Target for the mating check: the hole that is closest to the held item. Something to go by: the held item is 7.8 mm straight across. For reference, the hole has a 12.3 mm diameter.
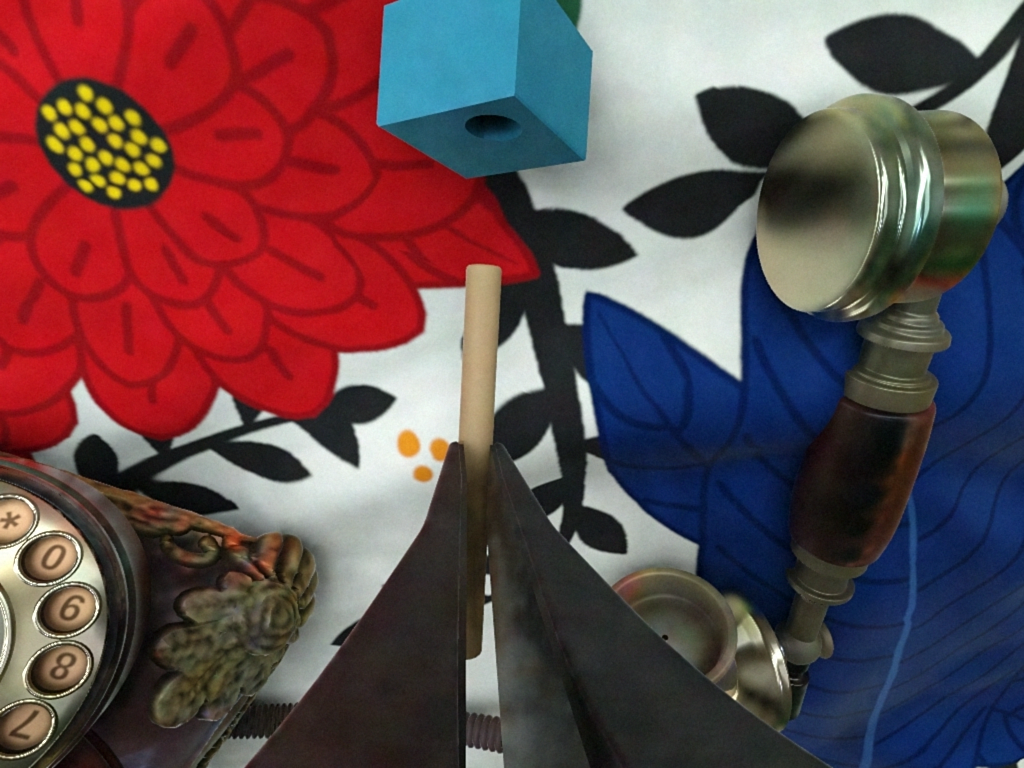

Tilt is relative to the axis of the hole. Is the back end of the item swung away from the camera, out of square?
Yes
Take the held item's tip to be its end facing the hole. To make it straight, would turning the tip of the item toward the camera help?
No
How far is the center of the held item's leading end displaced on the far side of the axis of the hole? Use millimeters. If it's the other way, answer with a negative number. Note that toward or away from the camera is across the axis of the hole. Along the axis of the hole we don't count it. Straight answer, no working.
4
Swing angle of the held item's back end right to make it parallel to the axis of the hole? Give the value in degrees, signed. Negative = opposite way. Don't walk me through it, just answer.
-0.8
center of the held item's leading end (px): [484, 266]
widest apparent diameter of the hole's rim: 58 px
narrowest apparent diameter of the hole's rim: 25 px
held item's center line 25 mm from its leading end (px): [478, 378]
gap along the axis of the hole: 29 mm
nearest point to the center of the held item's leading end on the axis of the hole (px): [485, 262]
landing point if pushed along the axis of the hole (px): [492, 136]
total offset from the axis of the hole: 4 mm
